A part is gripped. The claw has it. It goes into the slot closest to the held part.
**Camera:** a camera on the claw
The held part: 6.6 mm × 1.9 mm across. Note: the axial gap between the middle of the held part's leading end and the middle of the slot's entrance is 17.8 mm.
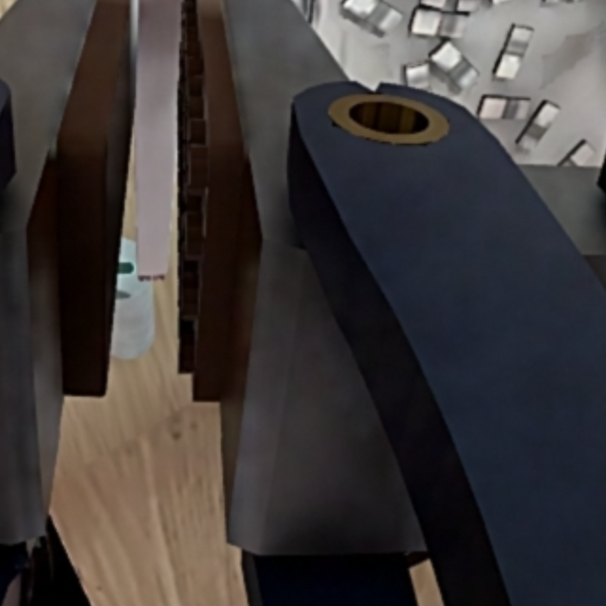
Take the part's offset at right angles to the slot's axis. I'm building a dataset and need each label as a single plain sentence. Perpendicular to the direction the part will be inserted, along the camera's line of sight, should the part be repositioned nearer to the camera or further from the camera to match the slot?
It should be repositioned further from the camera.
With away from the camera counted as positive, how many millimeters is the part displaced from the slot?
-10.1 mm
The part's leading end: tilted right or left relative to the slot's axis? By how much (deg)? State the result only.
1° left
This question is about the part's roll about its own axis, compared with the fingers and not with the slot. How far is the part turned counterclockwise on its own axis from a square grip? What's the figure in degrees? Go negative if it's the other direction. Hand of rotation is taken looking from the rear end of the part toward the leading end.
6
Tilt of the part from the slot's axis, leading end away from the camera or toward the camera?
Away
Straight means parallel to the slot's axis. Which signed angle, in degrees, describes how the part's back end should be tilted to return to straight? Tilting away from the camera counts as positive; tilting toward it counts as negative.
+2°
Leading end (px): [151, 278]
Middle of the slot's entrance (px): [118, 268]
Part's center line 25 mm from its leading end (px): [153, 236]
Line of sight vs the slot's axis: 22°
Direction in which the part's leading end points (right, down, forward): [-0.04, 0.45, 0.89]
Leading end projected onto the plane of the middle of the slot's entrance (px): [153, 305]
